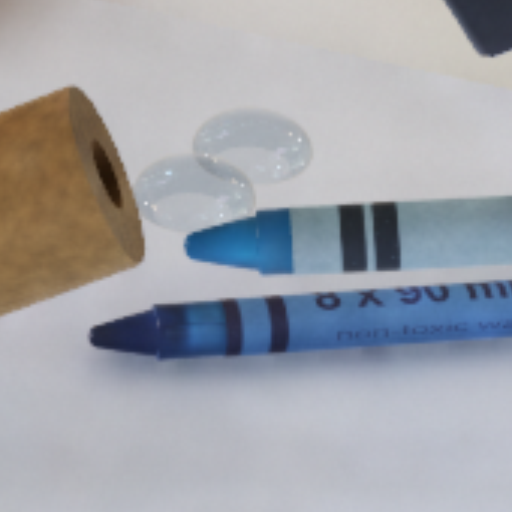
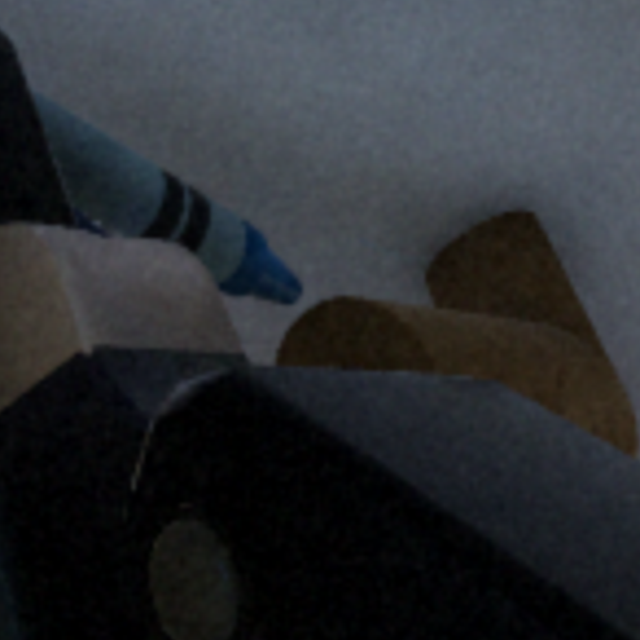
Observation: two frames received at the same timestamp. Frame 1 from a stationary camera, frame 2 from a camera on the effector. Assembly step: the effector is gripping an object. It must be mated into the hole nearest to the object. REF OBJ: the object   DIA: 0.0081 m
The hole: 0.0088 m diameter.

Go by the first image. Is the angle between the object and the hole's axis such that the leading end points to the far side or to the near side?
Near side

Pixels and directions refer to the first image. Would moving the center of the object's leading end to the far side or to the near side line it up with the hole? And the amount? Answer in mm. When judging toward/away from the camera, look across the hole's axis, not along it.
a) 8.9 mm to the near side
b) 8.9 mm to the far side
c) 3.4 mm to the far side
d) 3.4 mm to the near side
d

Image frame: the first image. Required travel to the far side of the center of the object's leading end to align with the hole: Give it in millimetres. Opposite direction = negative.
-3.4

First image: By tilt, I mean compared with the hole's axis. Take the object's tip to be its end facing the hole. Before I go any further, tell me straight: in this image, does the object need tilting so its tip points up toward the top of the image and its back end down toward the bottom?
No

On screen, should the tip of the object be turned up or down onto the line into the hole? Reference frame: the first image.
down

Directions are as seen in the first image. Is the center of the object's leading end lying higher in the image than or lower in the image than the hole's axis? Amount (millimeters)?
Lower, 11.1 mm

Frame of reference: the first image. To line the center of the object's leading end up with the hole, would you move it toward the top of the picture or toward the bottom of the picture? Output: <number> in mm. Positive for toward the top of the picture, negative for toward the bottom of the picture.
11.1
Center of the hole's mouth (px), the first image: (106, 174)
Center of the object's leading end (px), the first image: (183, 246)
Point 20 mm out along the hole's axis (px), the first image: (265, 113)
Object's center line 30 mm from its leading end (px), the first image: (443, 233)
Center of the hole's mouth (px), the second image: (355, 409)
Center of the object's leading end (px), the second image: (296, 293)
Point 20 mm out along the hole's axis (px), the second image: (248, 407)
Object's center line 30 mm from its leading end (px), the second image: (103, 177)
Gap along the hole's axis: 4.8 mm
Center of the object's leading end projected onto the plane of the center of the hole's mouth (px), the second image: (318, 297)
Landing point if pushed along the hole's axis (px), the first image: (146, 260)

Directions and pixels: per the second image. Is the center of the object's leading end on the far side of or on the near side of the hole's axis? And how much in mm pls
Far side, 3.8 mm
